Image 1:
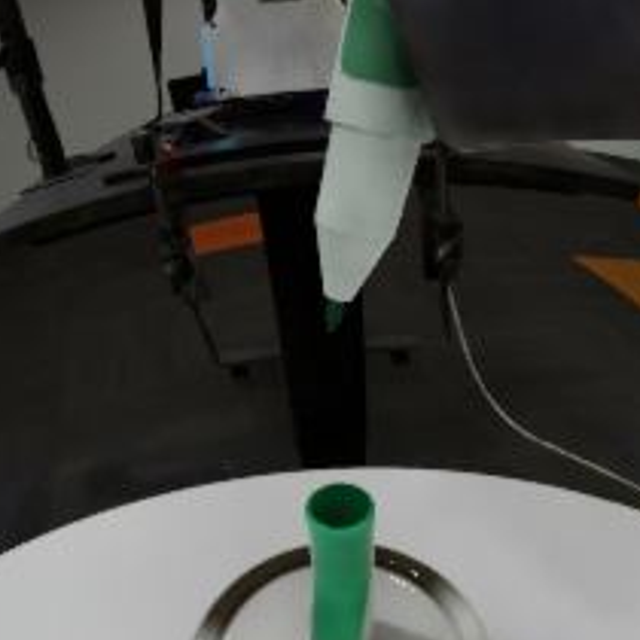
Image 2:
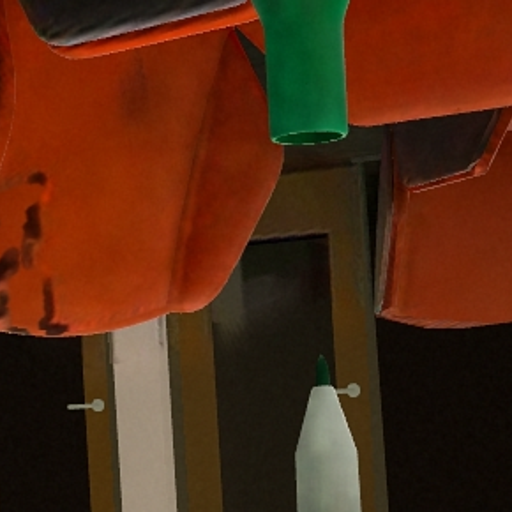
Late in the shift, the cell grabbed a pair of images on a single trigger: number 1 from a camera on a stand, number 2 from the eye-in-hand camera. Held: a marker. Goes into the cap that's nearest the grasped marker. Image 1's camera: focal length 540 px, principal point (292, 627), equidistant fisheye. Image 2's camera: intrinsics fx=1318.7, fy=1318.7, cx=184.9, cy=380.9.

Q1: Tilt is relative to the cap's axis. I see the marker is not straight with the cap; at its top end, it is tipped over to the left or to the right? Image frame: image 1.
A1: It is tipped to the right.
